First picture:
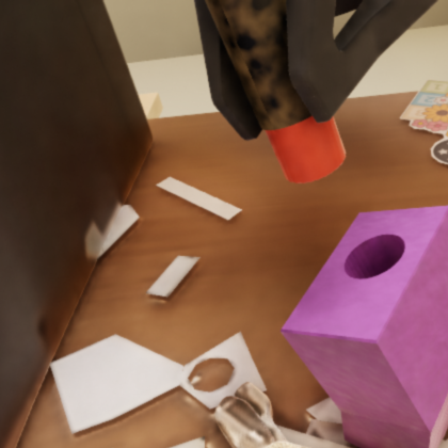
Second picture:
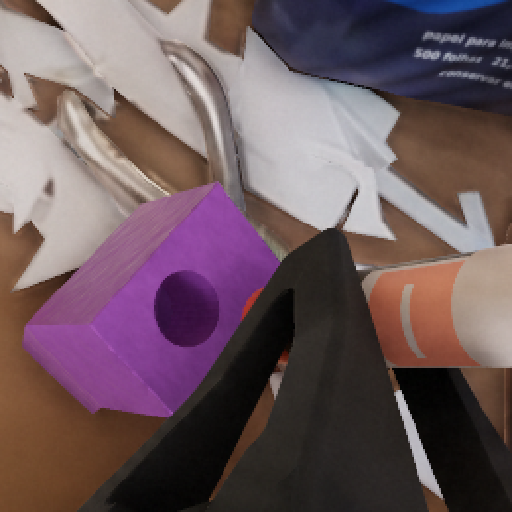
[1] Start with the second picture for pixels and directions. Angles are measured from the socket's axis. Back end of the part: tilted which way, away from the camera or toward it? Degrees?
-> Toward the camera, 7°
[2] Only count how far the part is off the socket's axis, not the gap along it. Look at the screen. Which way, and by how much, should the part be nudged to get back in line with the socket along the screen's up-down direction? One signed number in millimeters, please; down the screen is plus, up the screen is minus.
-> -4.6 mm
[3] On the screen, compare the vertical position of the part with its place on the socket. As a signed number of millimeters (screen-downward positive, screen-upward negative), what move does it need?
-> -4.6 mm
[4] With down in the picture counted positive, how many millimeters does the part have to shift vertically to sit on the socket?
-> -4.6 mm
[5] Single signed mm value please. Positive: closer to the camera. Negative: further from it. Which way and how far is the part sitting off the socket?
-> -2.3
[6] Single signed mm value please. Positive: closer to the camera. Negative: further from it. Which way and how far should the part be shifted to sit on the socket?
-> 2.3
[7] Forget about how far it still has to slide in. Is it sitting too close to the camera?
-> No
